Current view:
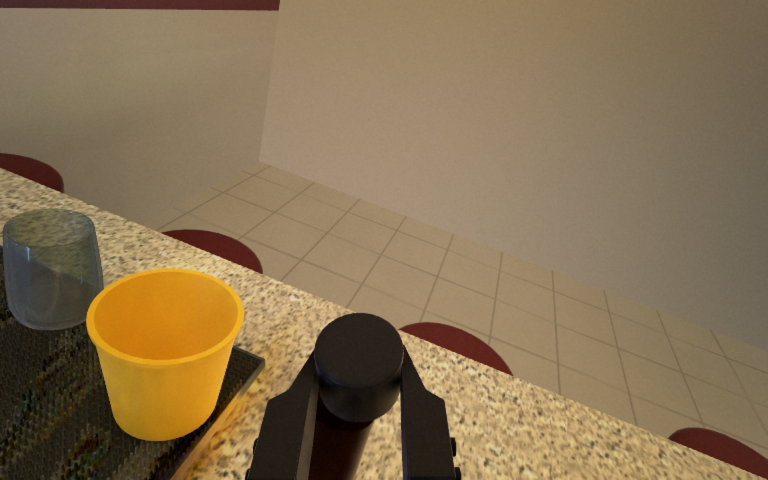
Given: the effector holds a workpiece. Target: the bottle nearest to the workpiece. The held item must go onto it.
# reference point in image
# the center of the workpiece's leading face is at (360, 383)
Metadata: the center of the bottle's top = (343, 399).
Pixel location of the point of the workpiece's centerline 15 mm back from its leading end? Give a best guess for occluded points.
(359, 361)
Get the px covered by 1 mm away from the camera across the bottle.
2.0
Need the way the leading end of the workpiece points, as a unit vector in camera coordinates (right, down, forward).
[-0.02, 0.73, 0.68]
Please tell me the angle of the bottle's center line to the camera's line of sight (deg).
41.3 degrees
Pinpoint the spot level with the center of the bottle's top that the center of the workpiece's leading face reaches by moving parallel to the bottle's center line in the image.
(353, 401)
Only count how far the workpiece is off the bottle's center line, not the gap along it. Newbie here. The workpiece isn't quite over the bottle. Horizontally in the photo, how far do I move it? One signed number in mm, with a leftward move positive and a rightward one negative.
+4 mm
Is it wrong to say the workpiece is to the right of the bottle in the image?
No
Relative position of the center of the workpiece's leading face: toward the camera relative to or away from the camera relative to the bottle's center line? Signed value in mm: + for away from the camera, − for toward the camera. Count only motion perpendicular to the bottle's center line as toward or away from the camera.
1
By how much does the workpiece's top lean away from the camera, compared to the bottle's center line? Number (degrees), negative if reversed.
-15.2
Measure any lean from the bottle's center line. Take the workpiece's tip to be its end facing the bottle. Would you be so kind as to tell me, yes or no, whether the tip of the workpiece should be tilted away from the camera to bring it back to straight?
No
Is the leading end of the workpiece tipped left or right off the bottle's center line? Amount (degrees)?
right, 10.7 degrees
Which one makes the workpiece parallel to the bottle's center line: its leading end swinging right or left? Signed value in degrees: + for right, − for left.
-10.7
